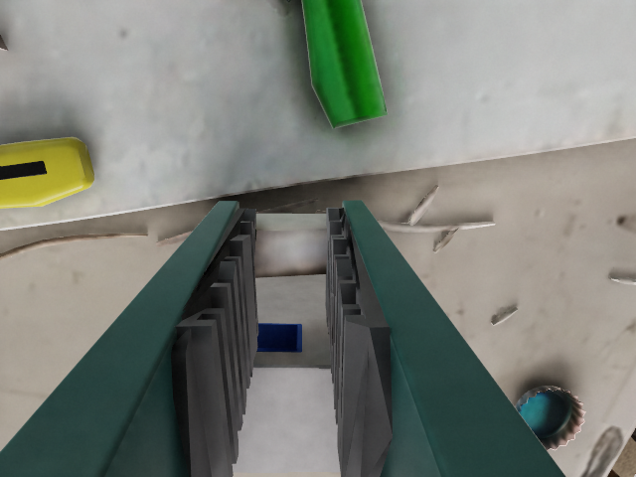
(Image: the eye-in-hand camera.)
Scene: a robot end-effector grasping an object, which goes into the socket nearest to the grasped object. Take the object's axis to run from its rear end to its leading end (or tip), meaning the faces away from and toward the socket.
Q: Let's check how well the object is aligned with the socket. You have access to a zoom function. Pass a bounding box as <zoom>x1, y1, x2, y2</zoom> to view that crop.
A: <zoom>120, 90, 450, 420</zoom>
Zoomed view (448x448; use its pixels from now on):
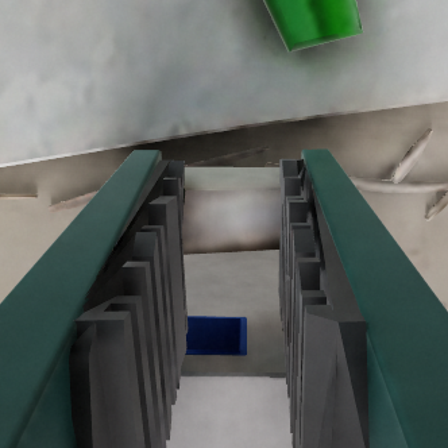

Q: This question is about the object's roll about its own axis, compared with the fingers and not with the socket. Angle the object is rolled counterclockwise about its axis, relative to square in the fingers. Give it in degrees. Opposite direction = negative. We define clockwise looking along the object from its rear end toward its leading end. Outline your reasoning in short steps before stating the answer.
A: Across its leading end, its midline runs from [176, 240] to [290, 234]
Square in the fingers, that would run from [177, 236] to [292, 238]
So it's rolled about 8° counterclockwise
So: 8

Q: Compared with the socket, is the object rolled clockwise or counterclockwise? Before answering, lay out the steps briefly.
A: Across its leading end, its midline runs from [176, 240] to [290, 234]
Matched to the socket, that would run from [177, 236] to [292, 238]
So it's rolled about 8° counterclockwise
So: Counterclockwise

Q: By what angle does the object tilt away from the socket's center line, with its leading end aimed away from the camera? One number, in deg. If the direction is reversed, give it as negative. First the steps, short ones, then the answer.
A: Leading end at [234, 237]
10 mm back along its center line: [235, 177]
If it were straight, that would be at [236, 175]
The difference has a component of 1.7 px closer to the camera
At about 1.21 px/mm, that's 1.7 / 1.21 = 1.4 mm
Its rear end leans asin(1.4 / 10) = 8° that way, so its leading end points farther from the camera
So: 8

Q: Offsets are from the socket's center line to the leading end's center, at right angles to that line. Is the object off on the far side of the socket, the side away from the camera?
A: No

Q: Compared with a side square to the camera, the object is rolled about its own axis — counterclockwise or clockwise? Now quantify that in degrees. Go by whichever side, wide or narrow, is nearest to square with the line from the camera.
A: 7° counterclockwise

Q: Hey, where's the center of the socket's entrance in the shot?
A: [181, 333]

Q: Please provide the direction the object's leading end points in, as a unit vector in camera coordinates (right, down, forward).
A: [-0.03, 0.93, 0.36]

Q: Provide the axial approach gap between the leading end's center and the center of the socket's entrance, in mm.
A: 17.0

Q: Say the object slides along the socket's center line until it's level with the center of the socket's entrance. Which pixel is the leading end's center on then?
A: [232, 336]

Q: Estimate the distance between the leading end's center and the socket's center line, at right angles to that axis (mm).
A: 8.6
